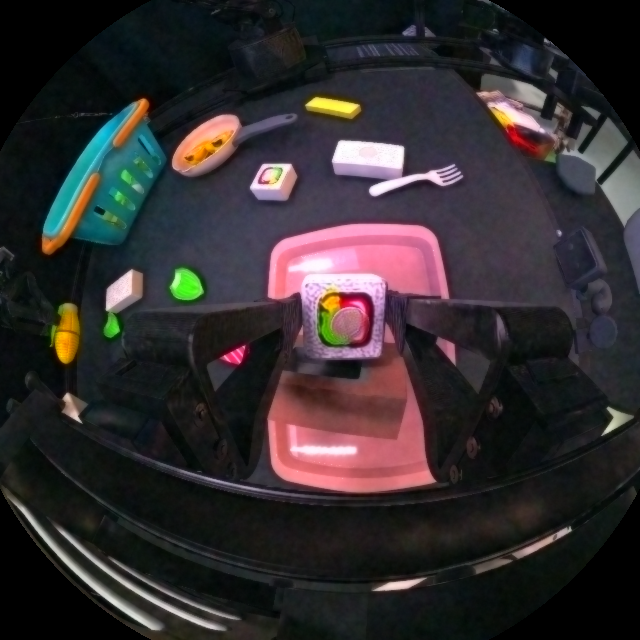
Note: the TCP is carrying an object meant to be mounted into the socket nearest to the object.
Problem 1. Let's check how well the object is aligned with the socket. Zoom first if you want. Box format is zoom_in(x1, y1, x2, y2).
zoom_in(240, 240, 450, 450)
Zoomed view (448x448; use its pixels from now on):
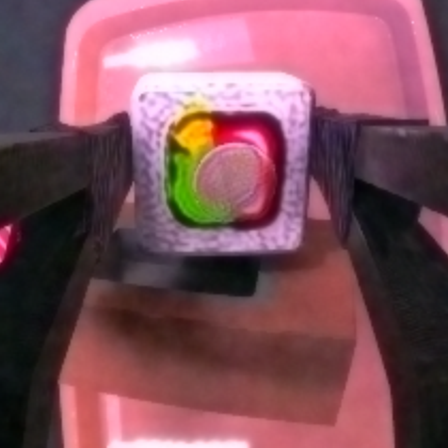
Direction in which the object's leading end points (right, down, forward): [0.01, 0.96, 0.27]

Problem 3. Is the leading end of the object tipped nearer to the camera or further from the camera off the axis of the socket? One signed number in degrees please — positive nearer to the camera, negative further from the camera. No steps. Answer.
8

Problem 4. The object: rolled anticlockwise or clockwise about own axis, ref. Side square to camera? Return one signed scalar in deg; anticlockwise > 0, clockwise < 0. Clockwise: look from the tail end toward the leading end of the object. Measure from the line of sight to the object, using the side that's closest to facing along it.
6

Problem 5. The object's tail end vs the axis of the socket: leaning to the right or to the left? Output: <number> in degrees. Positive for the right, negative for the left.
1
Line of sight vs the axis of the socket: 56 degrees

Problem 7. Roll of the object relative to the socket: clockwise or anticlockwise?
Anticlockwise

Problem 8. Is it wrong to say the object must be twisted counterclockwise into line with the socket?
Yes
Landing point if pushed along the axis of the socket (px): (217, 260)
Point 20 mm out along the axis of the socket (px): (176, 185)
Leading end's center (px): (218, 239)
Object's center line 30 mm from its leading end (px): (220, 112)
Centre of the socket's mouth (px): (177, 259)

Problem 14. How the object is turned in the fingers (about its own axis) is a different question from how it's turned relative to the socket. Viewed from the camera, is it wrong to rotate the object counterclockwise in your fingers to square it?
Yes

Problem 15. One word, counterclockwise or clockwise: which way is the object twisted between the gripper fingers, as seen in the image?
counterclockwise
